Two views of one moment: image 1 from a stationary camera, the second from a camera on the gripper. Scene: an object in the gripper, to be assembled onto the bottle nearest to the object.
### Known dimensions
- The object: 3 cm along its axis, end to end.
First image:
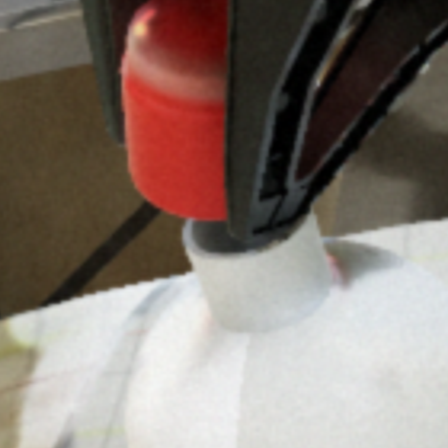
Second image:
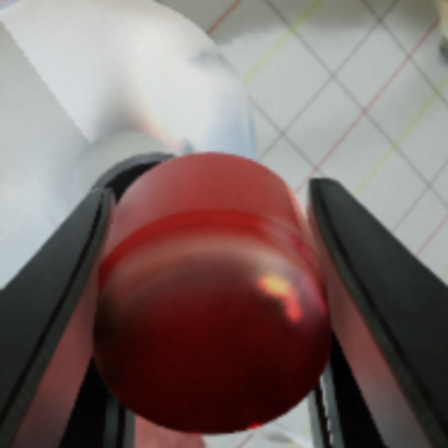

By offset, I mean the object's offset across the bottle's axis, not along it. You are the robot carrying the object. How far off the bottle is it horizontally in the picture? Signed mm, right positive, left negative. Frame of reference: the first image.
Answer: -2 mm

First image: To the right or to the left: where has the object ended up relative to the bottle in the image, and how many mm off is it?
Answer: To the left, 2 mm

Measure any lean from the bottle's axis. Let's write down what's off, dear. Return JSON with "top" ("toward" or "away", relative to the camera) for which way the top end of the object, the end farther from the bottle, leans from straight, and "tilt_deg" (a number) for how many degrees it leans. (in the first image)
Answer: {"top": "toward", "tilt_deg": 15}

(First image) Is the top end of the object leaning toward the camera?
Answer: Yes

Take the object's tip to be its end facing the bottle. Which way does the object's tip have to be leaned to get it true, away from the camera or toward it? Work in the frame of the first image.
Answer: Toward

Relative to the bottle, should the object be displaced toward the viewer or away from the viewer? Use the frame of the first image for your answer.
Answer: Toward the viewer

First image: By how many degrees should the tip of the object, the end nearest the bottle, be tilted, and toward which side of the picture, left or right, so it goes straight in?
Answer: 13° to the right
